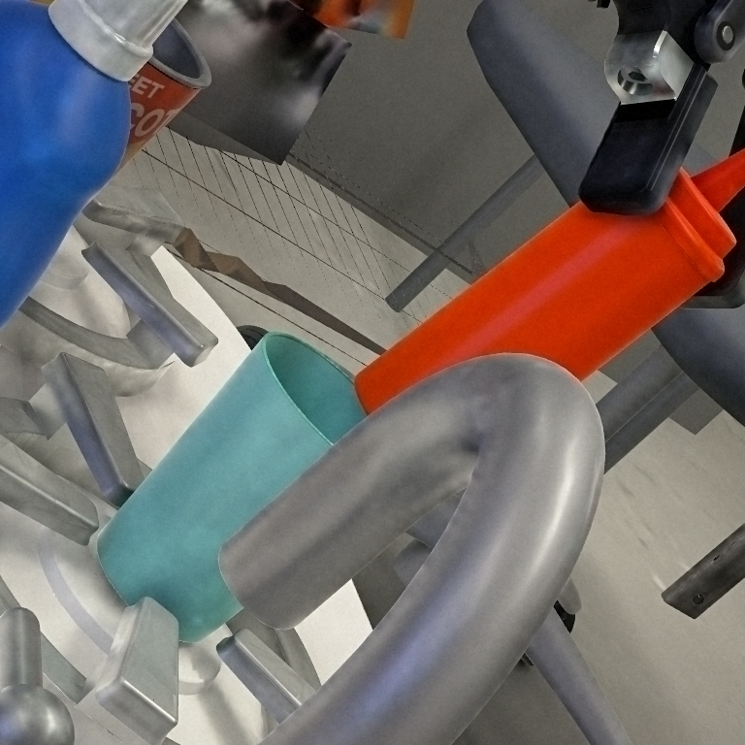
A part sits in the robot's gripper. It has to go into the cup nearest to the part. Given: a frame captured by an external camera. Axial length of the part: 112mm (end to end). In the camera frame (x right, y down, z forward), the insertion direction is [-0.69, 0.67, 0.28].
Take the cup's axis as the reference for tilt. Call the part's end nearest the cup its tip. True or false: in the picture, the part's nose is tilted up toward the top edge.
True

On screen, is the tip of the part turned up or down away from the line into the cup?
up

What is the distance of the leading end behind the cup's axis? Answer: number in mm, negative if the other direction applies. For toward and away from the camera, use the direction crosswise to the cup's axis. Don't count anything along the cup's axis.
11.9

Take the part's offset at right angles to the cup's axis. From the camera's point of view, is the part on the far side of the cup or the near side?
The far side

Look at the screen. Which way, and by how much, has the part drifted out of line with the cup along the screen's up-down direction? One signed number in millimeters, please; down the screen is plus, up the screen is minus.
+14.8 mm

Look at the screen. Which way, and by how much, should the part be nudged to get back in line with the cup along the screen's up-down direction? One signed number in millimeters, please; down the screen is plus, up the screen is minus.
-14.8 mm

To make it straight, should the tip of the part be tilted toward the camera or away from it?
The tip should be tilted 4° away from the camera.
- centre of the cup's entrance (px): [337, 406]
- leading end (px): [397, 433]
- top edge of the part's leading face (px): [353, 377]
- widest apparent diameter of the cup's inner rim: 193 px
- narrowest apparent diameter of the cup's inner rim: 59 px
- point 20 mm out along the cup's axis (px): [395, 350]
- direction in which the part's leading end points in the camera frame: [-0.77, 0.60, 0.22]
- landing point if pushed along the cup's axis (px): [390, 440]
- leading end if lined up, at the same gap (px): [344, 399]
